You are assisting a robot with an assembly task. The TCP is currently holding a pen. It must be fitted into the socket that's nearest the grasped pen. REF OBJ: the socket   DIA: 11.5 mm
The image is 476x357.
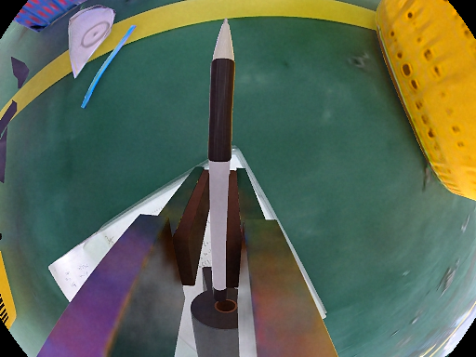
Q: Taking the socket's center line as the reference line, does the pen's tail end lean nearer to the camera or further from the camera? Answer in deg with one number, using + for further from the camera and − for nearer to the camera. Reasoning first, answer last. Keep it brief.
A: If it were straight, the pen would be seen about 53° from end-on
It's seen about 37° from end-on
Its tail end leans 53 - 37 = 16° nearer to the camera, so its leading end points further from the camera
Answer: -16

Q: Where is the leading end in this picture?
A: [220, 297]

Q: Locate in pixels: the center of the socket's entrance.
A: [225, 305]

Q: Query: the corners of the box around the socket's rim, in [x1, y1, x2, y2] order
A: [216, 300, 235, 311]

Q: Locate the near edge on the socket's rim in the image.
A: [226, 311]

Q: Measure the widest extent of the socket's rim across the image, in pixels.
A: 19 px

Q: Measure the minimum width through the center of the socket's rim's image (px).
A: 11 px

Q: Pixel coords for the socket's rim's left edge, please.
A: [216, 305]

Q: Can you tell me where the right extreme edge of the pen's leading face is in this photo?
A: [227, 297]

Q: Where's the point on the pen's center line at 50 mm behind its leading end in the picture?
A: [219, 227]

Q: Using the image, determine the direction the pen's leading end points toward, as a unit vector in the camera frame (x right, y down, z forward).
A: [-0.04, 0.96, 0.29]

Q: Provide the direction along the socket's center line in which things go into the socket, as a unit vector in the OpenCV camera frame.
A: [-0.02, 1.00, 0.02]

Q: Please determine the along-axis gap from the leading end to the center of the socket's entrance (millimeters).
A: 7.0 mm

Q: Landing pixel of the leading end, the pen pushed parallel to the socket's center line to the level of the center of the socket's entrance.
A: [220, 306]
